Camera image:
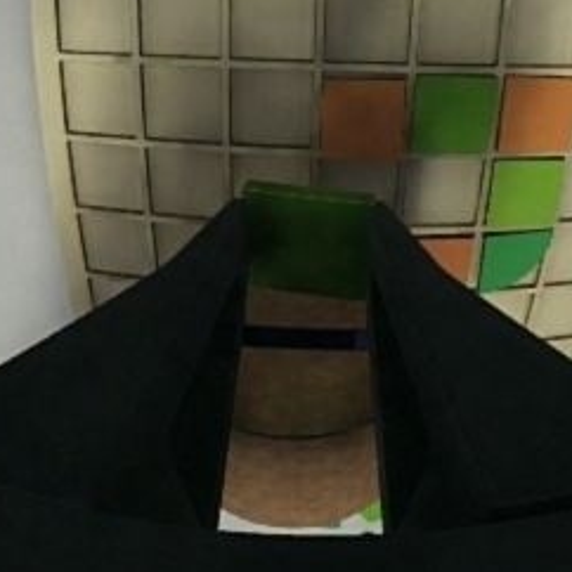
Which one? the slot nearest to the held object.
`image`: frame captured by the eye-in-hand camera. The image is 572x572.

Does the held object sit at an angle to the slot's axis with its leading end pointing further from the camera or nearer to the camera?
Further
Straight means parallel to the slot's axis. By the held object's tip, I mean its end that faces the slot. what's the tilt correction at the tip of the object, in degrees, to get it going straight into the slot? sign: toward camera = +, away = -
+6°
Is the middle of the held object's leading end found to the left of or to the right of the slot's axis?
Right
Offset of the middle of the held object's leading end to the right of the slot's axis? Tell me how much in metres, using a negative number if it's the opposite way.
0.003
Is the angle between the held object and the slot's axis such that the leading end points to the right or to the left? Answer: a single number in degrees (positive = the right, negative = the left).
-1
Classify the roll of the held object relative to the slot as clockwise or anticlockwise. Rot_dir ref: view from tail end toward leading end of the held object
Clockwise
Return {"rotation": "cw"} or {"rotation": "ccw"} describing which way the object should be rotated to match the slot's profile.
{"rotation": "ccw"}
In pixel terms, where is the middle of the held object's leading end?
[307, 289]
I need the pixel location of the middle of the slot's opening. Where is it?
[293, 338]
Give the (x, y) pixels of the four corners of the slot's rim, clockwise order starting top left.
[232, 325], [356, 330], [357, 349], [228, 343]
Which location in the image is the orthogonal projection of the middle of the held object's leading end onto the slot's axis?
[293, 290]
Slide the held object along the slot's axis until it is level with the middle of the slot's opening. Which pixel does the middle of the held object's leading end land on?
[306, 337]
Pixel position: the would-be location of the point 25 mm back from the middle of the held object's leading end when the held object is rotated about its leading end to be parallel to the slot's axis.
[309, 189]
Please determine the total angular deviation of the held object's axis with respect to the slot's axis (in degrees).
6°
